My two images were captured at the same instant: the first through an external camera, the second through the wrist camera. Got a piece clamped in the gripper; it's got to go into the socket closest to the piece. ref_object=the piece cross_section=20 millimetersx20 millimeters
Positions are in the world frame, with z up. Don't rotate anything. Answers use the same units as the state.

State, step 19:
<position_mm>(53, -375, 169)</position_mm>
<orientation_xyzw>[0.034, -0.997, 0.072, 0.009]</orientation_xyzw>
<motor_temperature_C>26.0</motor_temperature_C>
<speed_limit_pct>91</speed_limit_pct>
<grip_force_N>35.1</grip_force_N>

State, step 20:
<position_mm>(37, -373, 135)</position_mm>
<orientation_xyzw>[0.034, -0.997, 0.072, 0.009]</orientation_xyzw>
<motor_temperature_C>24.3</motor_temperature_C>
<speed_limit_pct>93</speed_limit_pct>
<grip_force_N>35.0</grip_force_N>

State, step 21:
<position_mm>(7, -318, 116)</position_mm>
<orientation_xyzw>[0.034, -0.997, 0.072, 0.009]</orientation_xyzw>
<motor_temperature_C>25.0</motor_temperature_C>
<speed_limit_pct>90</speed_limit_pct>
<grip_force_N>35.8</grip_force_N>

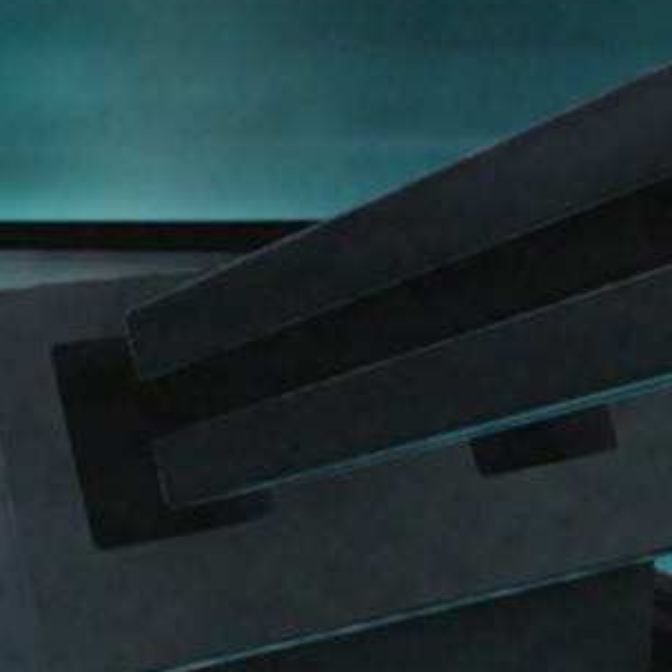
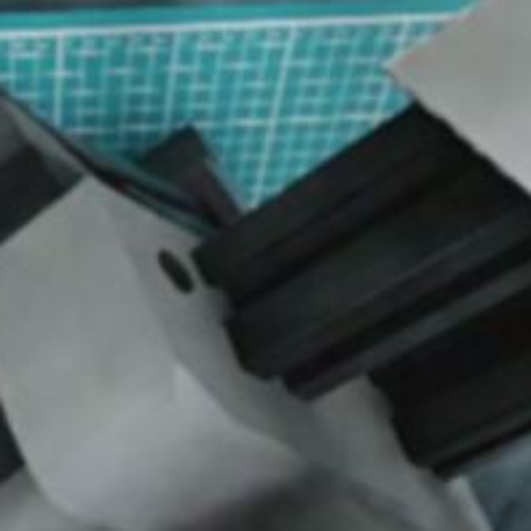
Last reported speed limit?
90%
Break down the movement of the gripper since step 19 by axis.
(-46, 57, -53)
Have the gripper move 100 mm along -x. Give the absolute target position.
(-93, -318, 116)
